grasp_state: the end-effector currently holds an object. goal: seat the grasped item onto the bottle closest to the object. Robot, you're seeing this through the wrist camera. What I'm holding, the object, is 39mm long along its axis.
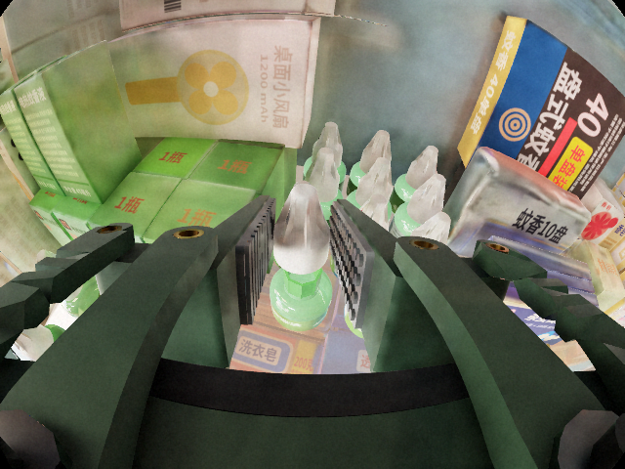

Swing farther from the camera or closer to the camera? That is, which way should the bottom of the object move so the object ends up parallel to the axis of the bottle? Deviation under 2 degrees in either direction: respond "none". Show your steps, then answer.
Bottom at (300,251)
30 mm back along its center line: (303,207)
If it were straight, that would be at (304,210)
The difference has a component of 3.4 px farther from the camera
At about 1.76 px/mm, that's 3.4 / 1.76 = 1.9 mm
Its rear end leans asin(1.9 / 30) = 4° that way, so its bottom points closer to the camera
So: farther

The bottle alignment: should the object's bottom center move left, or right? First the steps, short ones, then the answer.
Bottom at (300,251), bottle at (303,268)
Gap along the axis ≈ 16.5 mm
Pushed straight on, it lands at (299,268)
Its miss has a component of 3.6 px left
Scale that way ≈ 1.82 px/mm
Offset = 3.6 / 1.82 = 2.0 mm
So: right

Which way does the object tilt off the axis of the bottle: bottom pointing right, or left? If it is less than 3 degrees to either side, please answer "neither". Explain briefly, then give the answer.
Bottom at (300,251)
30 mm back along its center line: (303,207)
If it were straight, that would be at (304,210)
The difference has a component of 0.9 px left
At about 2.44 px/mm, that's 0.9 / 2.44 = 0.4 mm
Its rear end leans asin(0.4 / 30) = 1° that way, so its bottom points right
So: neither

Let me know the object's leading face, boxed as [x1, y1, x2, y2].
[273, 231, 327, 274]

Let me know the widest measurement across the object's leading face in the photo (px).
54 px

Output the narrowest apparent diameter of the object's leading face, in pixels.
43 px

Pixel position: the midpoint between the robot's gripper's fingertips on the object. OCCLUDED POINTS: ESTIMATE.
(302,222)

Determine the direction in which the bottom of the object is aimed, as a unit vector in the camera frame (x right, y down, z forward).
[-0.07, 0.66, 0.74]

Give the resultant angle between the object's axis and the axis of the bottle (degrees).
4 degrees
